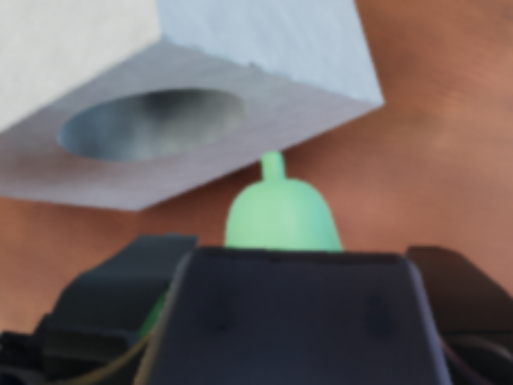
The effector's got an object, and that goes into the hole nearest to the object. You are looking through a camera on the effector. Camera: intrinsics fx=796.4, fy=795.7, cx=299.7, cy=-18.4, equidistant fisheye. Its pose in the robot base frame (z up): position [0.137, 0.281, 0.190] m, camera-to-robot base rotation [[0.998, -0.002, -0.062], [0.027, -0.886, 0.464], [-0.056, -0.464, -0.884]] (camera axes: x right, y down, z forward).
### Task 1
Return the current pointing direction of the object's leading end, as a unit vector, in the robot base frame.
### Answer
[-0.14, 0.99, -0.04]

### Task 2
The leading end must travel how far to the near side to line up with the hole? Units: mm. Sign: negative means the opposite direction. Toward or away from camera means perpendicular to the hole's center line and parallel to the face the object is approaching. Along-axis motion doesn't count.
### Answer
+0.1

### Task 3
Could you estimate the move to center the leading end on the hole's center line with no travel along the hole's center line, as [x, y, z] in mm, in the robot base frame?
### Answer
[-21.8, -5.8, 2.4]

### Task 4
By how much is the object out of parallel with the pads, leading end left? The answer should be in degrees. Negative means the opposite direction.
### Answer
+9

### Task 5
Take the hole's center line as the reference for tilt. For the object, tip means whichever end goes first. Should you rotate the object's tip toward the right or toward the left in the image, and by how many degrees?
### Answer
Toward the left, 7°

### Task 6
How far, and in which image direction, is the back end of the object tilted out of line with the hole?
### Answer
7° to the left

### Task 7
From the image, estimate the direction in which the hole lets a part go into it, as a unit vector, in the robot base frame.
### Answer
[-0.26, 0.97, 0.00]
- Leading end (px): (271, 153)
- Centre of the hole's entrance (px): (153, 128)
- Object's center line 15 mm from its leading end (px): (279, 224)
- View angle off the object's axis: 72 deg

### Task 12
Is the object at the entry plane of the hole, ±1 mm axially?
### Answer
No
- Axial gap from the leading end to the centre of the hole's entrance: 10.3 mm
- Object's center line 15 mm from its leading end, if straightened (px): (288, 223)
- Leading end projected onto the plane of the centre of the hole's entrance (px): (260, 107)
